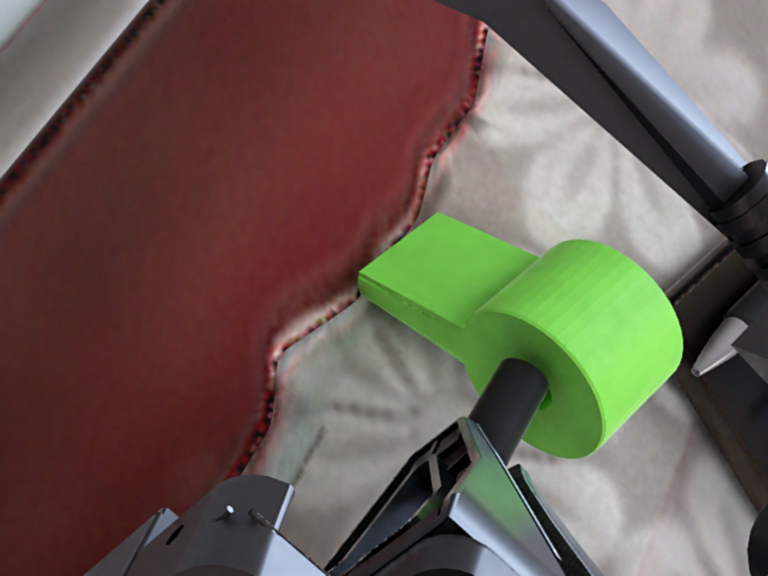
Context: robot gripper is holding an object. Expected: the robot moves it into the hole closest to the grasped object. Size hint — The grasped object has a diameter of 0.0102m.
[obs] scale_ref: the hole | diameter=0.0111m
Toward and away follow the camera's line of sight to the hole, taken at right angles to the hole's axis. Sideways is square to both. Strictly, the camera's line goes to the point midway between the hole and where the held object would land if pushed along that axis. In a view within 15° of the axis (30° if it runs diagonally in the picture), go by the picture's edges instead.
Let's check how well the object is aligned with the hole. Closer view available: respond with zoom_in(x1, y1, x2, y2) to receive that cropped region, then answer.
zoom_in(420, 290, 610, 480)
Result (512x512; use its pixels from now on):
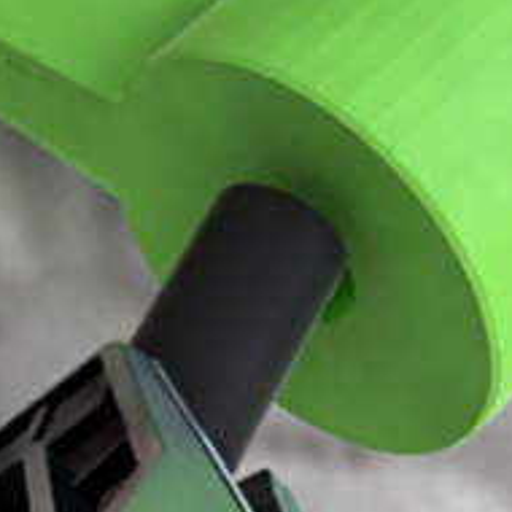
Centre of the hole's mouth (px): (292, 260)
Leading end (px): (278, 235)
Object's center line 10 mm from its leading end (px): (217, 343)
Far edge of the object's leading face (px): (248, 264)
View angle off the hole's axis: 58°
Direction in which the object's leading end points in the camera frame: [0.47, -0.68, 0.56]
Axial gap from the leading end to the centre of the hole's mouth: 2.8 mm
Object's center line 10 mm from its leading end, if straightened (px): (184, 320)
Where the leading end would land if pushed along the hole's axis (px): (303, 212)
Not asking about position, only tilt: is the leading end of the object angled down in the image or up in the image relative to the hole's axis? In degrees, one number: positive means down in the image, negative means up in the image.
-15
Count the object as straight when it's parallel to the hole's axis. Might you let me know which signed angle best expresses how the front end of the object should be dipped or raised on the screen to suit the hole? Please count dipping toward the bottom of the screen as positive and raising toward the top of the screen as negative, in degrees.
+15°
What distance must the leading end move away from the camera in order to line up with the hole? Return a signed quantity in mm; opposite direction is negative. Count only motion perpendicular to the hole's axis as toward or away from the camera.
+5.3
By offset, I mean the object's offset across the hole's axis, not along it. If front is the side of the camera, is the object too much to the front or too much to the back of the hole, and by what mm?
Too much to the front, 5.3 mm.
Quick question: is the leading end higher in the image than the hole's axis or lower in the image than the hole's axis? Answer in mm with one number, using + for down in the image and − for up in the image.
-1.9
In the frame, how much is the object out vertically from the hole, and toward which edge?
1.9 mm, toward the top edge
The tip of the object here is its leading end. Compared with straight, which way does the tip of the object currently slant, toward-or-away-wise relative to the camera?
Away from the camera
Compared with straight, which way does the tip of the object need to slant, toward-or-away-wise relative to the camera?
Toward the camera
